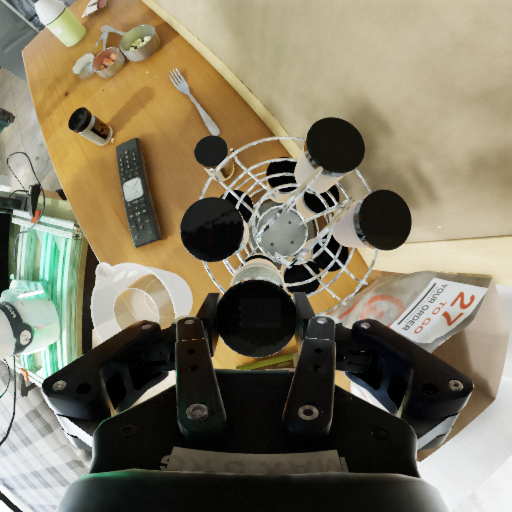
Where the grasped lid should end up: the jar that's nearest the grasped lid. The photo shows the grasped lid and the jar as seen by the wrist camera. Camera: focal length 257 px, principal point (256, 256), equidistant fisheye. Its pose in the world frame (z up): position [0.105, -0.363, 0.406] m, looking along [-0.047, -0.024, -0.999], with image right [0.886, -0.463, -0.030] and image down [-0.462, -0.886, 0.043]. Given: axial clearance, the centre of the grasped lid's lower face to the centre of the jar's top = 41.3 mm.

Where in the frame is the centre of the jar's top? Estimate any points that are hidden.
(257, 291)

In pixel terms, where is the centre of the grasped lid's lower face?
(256, 314)

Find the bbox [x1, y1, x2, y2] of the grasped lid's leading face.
[218, 276, 295, 349]

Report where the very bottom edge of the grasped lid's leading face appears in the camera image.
(256, 349)

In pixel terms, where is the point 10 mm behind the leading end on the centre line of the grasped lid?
(256, 319)

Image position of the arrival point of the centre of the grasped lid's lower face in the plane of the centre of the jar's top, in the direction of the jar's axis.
(258, 299)

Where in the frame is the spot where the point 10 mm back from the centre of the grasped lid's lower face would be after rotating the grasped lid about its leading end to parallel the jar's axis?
(256, 319)

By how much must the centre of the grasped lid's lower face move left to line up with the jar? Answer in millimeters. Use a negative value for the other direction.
+0.7

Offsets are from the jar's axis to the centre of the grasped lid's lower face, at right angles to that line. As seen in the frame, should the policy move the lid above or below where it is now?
Above

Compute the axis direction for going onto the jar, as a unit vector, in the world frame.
[0.00, 0.00, -1.00]

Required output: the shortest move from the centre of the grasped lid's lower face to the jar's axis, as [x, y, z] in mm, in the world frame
[2.4, 6.0, 0.0]

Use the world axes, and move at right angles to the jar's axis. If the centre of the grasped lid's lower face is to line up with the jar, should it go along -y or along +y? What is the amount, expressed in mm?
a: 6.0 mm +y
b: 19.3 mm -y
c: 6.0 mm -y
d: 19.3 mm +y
a

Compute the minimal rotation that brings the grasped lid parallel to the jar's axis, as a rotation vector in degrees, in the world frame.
[0, 0, 0]
